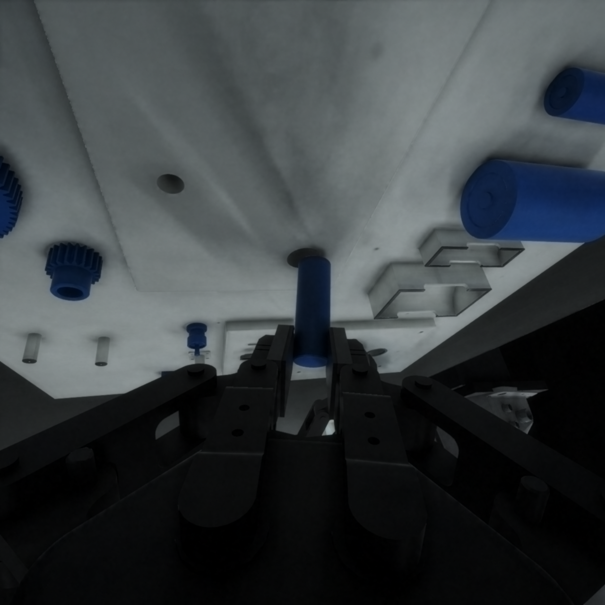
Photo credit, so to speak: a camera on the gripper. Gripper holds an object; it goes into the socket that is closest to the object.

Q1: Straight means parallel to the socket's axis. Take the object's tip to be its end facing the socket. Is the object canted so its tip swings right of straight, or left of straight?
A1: Right
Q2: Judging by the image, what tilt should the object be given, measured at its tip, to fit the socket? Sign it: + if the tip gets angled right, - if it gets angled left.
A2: -11°
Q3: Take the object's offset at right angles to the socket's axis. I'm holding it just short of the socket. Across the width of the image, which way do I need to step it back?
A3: To the left.
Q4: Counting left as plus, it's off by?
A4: -4.7 mm
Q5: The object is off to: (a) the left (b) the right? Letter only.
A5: b
